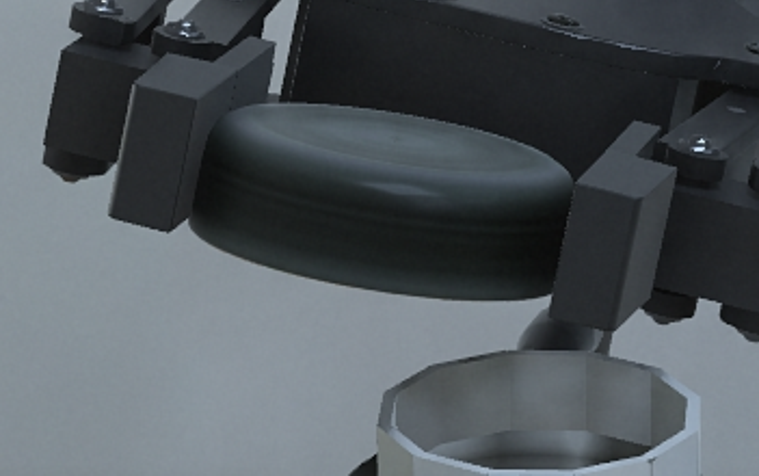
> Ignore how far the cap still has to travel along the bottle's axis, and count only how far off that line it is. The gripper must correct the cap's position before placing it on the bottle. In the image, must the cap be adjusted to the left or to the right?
To the right
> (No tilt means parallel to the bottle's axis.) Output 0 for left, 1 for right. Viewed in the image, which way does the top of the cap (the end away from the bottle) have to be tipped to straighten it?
0
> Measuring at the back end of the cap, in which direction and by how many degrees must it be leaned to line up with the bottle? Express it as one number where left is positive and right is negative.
+10°
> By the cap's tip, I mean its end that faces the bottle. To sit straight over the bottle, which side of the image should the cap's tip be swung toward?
Right
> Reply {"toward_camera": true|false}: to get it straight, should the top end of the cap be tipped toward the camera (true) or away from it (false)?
{"toward_camera": true}
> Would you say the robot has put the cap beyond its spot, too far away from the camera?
Yes
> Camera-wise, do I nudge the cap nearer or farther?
nearer
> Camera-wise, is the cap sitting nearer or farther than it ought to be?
farther
